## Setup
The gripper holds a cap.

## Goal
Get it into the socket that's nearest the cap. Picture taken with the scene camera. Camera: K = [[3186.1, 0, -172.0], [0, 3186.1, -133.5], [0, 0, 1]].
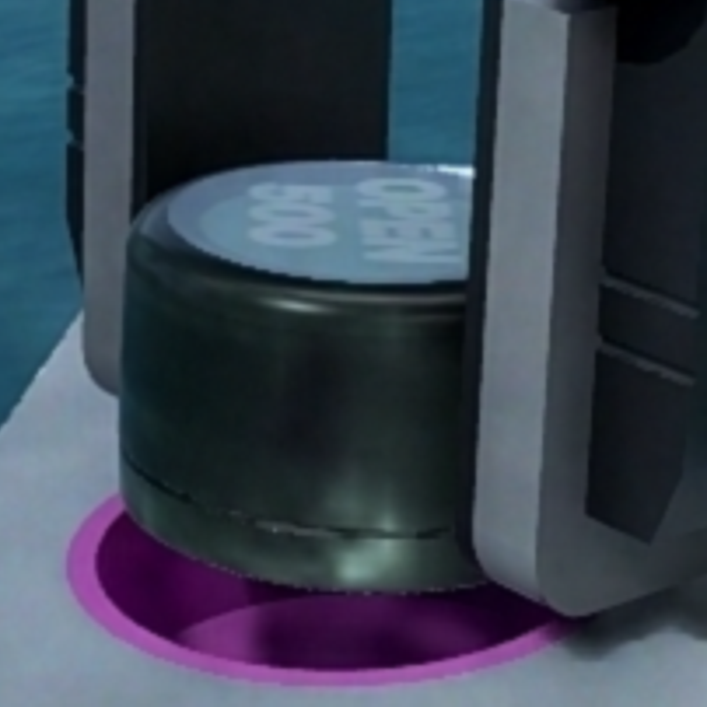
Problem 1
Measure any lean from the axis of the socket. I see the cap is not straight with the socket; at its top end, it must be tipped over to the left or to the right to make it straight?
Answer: It must be tipped to the left.
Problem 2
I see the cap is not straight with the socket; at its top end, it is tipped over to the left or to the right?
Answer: It is tipped to the right.
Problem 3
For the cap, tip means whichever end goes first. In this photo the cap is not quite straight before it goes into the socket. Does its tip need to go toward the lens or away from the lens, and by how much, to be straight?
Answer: Away from the lens, 2°
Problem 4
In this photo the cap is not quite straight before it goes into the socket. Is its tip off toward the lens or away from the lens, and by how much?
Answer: Toward the lens, 2°
